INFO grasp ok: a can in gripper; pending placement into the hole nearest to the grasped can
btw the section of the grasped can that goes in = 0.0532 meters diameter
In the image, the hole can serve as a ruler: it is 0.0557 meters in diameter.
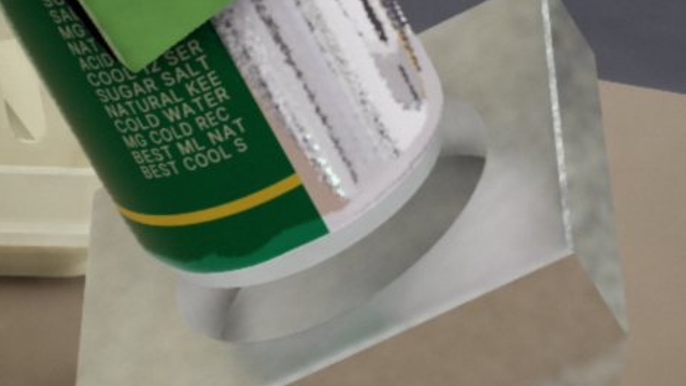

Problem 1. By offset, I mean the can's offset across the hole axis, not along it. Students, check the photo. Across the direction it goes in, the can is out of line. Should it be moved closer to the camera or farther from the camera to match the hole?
Closer

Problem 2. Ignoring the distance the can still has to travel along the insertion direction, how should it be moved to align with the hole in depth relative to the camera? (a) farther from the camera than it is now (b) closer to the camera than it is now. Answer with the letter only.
b

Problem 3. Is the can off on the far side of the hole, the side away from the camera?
Yes

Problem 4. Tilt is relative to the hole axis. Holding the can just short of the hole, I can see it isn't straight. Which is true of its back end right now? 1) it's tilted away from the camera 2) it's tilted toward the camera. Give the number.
1

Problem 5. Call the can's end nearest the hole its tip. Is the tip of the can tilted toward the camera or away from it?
toward

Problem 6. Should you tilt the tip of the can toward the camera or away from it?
away

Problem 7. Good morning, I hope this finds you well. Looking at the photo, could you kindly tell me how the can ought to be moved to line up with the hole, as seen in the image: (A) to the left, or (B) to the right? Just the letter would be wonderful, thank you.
B

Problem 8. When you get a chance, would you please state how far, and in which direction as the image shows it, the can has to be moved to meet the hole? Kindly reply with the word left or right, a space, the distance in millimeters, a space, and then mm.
right 1.0 mm

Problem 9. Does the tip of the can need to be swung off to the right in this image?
Yes.

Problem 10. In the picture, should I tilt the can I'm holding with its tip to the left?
No

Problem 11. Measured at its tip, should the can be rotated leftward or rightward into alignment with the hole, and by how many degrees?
Rightward, 4.3°
